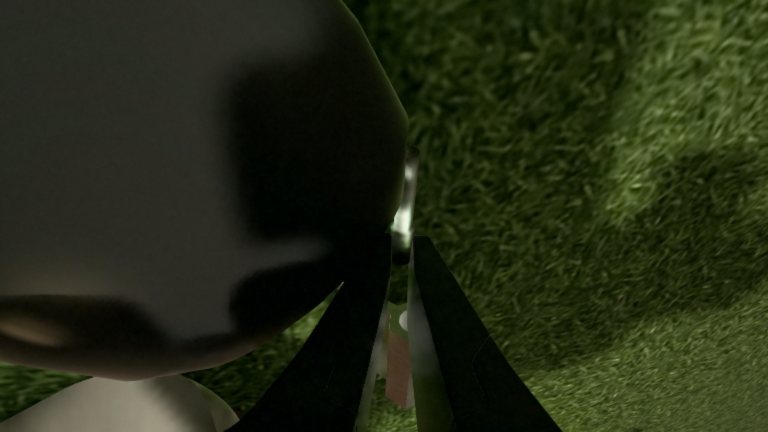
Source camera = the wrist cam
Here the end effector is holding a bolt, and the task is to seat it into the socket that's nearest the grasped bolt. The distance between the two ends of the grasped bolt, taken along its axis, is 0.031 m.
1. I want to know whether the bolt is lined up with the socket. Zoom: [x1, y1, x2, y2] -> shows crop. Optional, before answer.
[280, 100, 560, 380]
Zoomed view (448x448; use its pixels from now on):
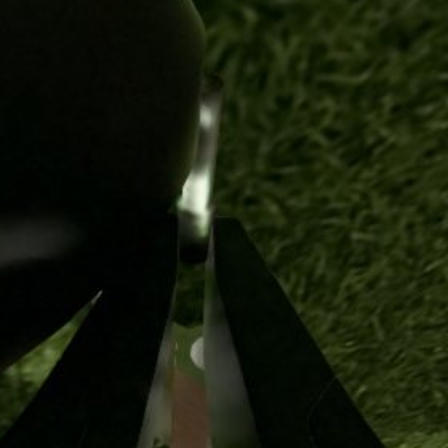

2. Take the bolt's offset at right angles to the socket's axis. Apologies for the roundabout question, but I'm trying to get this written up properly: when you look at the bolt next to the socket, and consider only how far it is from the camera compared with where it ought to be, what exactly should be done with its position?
Move it farther from the camera

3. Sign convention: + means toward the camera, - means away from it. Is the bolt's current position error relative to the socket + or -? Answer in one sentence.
The error is +.

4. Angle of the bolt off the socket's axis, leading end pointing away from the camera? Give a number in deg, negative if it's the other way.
1

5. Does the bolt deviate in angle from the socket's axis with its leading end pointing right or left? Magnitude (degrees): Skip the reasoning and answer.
1° left

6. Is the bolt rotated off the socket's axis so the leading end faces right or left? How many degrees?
1° left
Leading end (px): (192, 250)
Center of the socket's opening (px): (214, 353)
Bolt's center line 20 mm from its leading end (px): (201, 149)
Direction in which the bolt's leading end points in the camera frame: [-0.04, 0.75, 0.67]
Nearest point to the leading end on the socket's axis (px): (226, 239)
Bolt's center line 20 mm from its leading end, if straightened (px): (199, 148)
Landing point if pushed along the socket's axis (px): (184, 364)
